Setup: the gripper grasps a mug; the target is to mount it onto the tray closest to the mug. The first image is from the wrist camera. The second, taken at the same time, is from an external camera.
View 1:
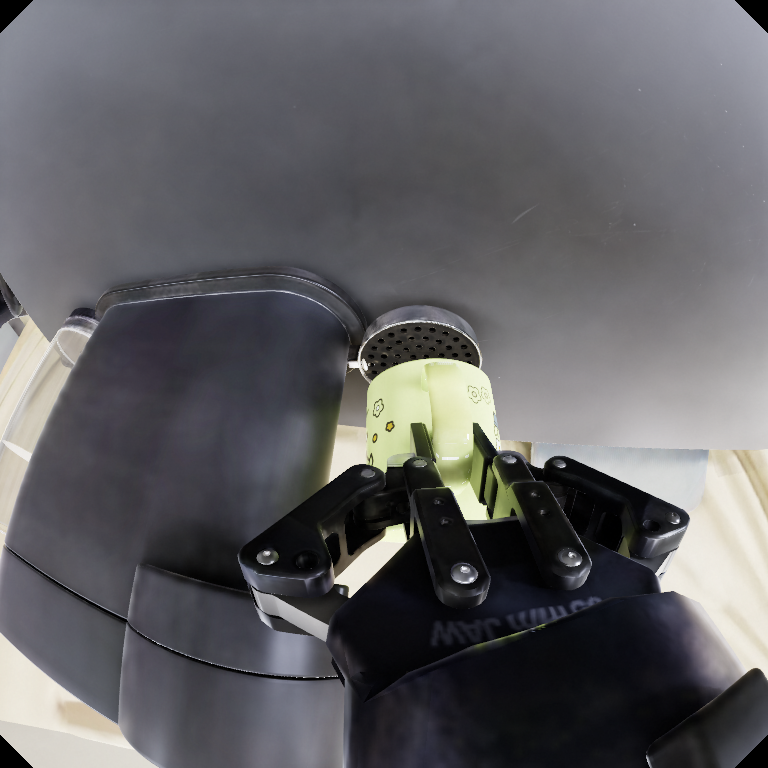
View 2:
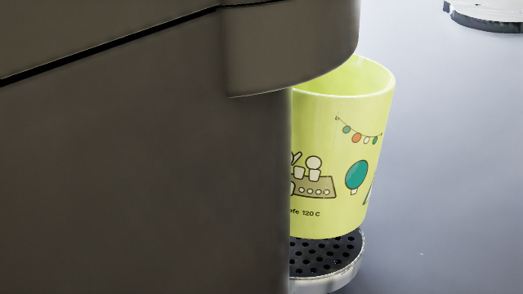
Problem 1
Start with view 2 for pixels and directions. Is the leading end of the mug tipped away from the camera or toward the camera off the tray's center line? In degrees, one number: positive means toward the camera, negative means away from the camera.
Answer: +1
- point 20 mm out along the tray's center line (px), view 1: [413, 388]
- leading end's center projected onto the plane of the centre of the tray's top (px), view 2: [302, 230]
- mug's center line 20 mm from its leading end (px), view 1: [430, 419]
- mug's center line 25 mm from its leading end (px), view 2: [308, 170]
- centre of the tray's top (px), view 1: [414, 365]
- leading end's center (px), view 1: [429, 392]
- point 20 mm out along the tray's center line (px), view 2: [296, 214]

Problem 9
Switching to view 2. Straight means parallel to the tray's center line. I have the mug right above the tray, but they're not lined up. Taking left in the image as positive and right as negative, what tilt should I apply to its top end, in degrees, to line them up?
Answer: 6°

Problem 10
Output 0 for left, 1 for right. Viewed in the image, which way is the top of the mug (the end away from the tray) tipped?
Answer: 1
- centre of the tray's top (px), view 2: [296, 238]

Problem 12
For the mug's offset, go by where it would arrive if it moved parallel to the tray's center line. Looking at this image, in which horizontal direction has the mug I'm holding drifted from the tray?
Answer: To the right.
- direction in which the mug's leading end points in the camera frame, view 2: [-0.10, 0.88, 0.46]

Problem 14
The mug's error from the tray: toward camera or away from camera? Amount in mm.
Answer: Away from camera, 9.4 mm.
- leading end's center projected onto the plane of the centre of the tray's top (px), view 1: [429, 364]
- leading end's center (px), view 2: [303, 202]
